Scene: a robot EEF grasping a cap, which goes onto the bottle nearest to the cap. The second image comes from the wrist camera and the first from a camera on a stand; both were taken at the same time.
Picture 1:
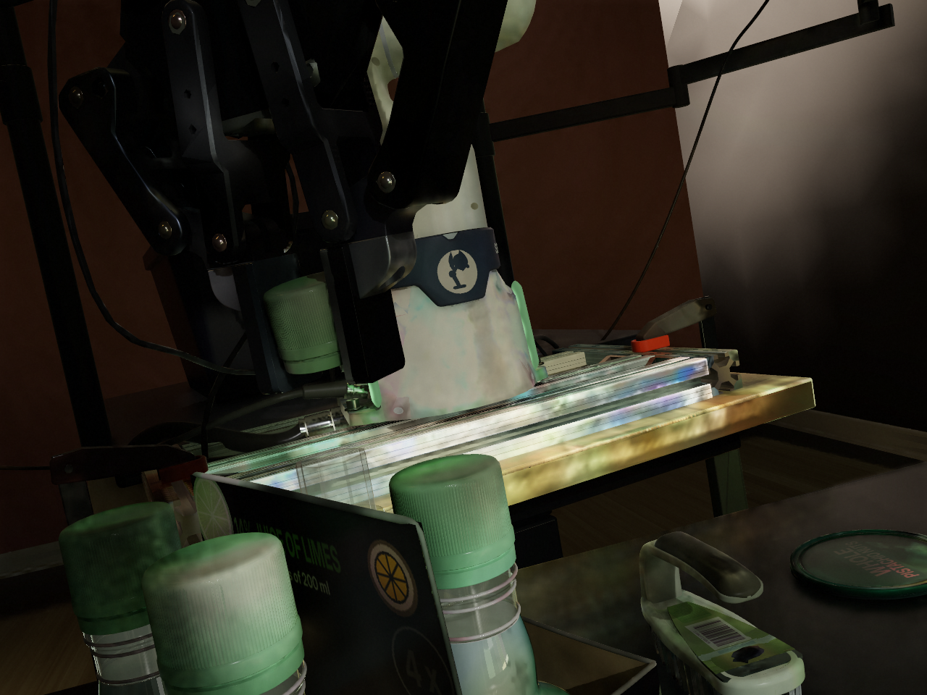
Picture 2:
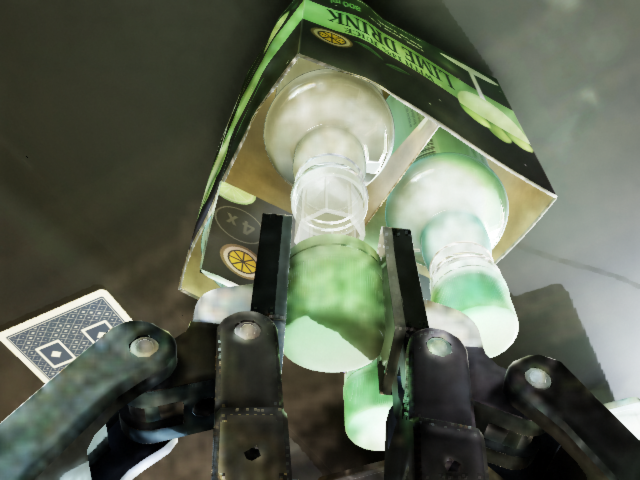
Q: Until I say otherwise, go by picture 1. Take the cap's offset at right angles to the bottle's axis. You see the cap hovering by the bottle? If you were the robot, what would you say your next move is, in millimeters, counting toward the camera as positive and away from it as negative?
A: +8 mm

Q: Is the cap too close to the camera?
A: No.

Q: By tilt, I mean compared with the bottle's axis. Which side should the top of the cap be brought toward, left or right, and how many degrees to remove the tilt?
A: Right, 6°

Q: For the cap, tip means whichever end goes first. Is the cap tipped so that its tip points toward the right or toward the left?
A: Its tip points toward the right.

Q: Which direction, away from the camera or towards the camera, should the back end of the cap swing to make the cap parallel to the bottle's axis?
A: away

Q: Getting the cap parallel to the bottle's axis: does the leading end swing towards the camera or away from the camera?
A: towards

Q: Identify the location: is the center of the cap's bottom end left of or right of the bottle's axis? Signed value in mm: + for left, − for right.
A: -5
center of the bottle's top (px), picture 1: (330, 457)
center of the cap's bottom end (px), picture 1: (329, 358)
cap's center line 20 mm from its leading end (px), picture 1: (308, 291)
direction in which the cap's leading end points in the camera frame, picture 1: [0.24, 0.93, 0.27]
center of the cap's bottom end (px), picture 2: (332, 268)
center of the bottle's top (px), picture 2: (329, 238)
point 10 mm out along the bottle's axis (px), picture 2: (329, 258)
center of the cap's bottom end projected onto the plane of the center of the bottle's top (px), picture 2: (331, 211)
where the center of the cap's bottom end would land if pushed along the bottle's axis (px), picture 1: (346, 448)

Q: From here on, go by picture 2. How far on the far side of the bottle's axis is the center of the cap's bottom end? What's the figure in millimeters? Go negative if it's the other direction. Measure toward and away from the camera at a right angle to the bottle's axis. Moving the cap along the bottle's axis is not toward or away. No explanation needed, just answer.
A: -9

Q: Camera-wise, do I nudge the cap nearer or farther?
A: farther
